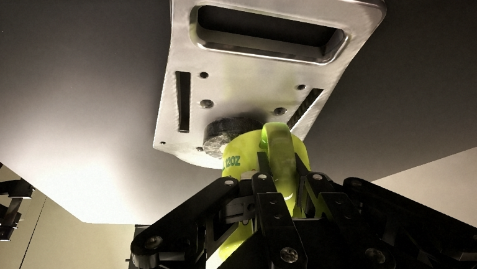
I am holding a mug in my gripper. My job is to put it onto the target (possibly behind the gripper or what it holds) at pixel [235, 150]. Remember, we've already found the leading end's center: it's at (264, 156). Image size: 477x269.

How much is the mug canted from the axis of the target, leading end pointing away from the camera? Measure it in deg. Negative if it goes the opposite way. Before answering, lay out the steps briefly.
If it were straight, the mug would be seen about 68° from end-on
It's seen about 53° from end-on
Its rear end leans 68 - 53 = 15° nearer to the camera, so its leading end points further from the camera
Final answer: 15
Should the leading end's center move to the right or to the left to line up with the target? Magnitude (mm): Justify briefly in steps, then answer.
Leading end at (264, 156), target at (235, 150)
Gap along the axis ≈ 11.3 mm
Pushed straight on, it lands at (263, 147)
Its miss has a component of 27.5 px to the right
Scale that way ≈ 0.93 px/mm
Offset = 27.5 / 0.93 = 29.6 mm
Final answer: left, 29.6 mm
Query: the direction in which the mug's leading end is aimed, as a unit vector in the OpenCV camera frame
[0.00, -0.74, 0.67]
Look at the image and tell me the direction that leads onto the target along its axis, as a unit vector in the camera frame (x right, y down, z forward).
[-0.02, -0.88, 0.47]
